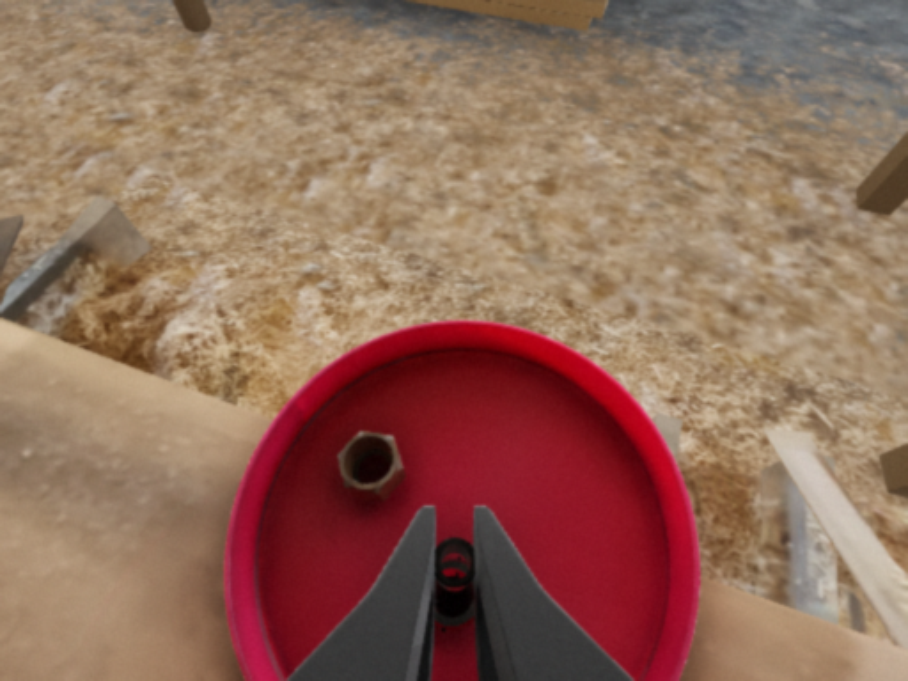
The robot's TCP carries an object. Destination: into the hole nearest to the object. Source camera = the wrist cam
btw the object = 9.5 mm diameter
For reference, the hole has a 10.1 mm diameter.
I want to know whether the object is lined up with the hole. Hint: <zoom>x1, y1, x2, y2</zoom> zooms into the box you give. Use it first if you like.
<zoom>370, 480, 550, 660</zoom>
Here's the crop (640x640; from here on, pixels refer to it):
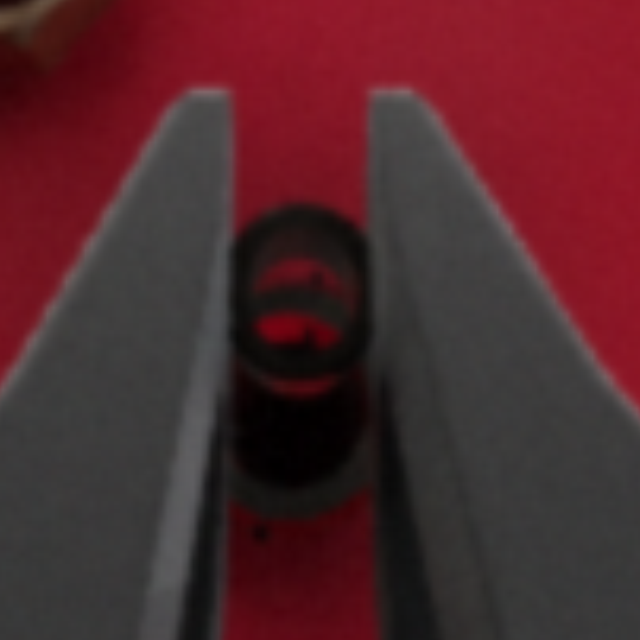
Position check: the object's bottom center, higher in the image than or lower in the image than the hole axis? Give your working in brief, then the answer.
Bottom at (299, 313), hole at (289, 400)
Gap along the axis ≈ 2.9 mm
Pushed straight in, it lands at (300, 317)
Its miss has a component of 82.0 px up in the image
Scale that way ≈ 16.85 px/mm
Offset = 82.0 / 16.85 = 4.9 mm
So: higher
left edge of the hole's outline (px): (211, 400)
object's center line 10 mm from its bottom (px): (300, 298)
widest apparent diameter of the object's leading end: 162 px
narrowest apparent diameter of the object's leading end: 147 px
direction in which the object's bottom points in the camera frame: [-0.01, 0.50, 0.87]
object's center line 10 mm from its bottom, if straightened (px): (297, 295)
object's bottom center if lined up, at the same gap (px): (289, 397)
